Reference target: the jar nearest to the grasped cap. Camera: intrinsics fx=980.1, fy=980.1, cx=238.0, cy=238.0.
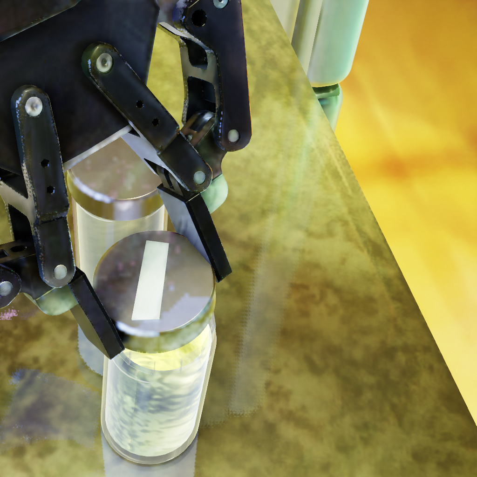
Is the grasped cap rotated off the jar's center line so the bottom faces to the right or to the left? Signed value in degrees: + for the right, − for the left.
5
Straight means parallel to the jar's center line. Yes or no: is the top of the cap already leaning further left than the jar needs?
yes
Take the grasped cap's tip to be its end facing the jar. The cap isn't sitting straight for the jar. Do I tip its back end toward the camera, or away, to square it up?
Away
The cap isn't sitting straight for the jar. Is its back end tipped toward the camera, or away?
Toward
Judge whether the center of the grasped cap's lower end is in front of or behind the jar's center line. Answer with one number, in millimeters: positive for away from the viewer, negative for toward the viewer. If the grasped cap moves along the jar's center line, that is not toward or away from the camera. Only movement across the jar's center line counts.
4.7
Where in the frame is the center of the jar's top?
x=163, y=317
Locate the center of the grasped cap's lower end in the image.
x=154, y=299
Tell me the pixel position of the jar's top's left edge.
x=110, y=314
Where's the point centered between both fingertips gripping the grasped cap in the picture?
x=164, y=310
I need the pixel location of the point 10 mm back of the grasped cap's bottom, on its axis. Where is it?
x=153, y=285
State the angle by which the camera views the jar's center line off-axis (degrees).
33
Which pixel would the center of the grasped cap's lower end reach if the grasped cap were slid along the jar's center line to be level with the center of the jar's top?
x=154, y=306
